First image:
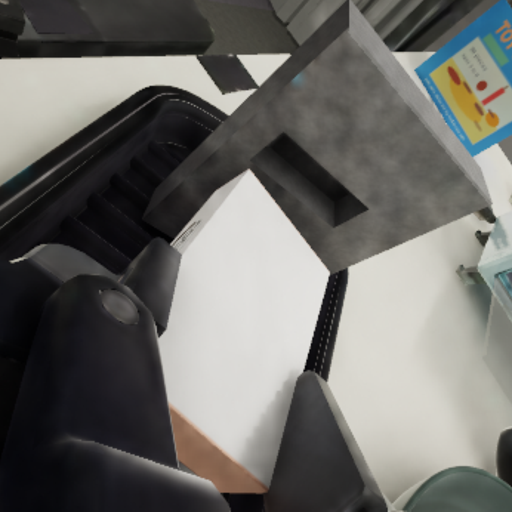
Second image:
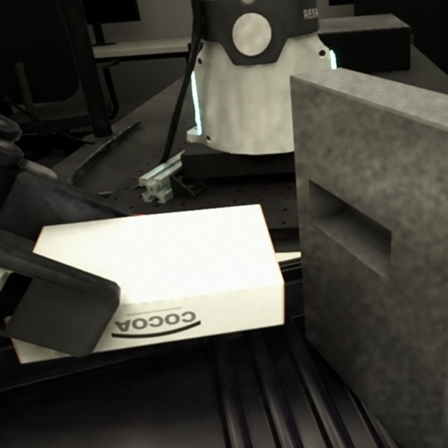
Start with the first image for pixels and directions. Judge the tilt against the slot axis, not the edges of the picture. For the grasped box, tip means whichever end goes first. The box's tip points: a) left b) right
b
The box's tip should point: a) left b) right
a
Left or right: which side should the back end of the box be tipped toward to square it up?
Right
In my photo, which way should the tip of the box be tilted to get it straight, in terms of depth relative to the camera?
Toward the camera
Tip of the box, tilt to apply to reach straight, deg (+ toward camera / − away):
13°
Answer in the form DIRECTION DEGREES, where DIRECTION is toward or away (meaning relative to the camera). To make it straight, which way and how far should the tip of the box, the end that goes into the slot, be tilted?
toward 13
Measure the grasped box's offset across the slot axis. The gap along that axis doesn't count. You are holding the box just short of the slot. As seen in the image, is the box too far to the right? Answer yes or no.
No
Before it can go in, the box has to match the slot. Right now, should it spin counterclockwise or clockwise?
counterclockwise
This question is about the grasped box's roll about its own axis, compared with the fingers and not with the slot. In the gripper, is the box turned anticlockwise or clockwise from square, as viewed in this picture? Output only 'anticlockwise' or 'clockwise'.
clockwise
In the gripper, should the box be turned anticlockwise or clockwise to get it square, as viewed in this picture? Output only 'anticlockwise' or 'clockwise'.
anticlockwise
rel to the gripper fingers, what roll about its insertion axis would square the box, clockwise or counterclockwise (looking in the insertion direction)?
counterclockwise
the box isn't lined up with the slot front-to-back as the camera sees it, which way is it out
back, away from the camera
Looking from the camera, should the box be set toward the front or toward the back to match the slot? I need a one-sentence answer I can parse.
It should be set toward the front.
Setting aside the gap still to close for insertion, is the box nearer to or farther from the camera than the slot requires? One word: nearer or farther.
farther
